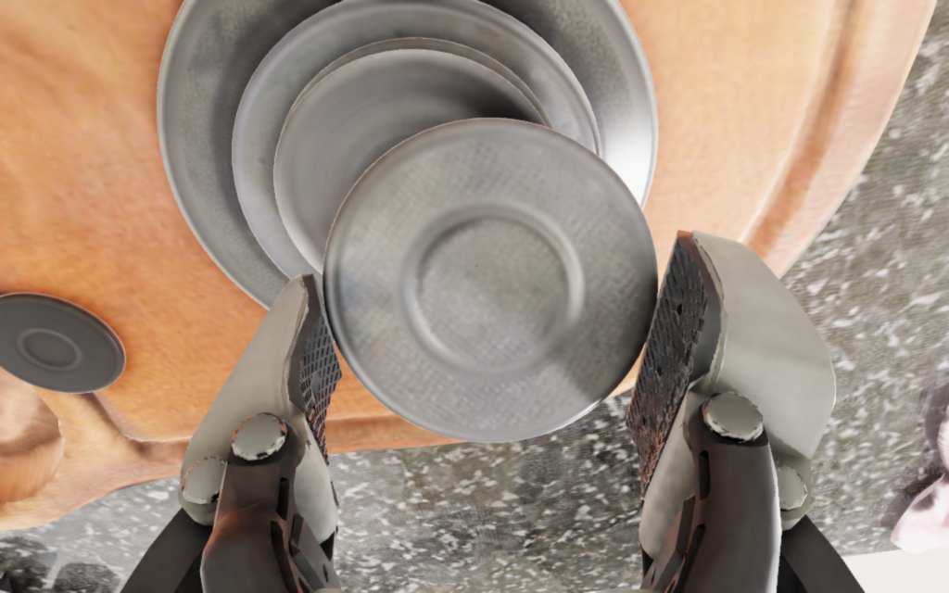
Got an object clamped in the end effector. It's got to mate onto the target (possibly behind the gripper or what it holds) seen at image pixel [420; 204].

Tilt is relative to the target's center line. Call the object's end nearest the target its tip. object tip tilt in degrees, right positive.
4
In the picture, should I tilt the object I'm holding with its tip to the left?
Yes
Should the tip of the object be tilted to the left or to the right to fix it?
The tip should be tilted to the left.
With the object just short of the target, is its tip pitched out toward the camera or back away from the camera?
Back away from the camera
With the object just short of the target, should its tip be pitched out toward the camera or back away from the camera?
Out toward the camera
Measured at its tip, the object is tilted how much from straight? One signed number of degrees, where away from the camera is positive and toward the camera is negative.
+22°
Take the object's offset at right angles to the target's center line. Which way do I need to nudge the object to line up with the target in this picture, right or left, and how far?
Left, 16.1 mm
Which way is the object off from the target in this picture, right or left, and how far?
Right, 16.1 mm
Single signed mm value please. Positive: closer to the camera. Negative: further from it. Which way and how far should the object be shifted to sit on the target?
5.9
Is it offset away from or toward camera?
Away
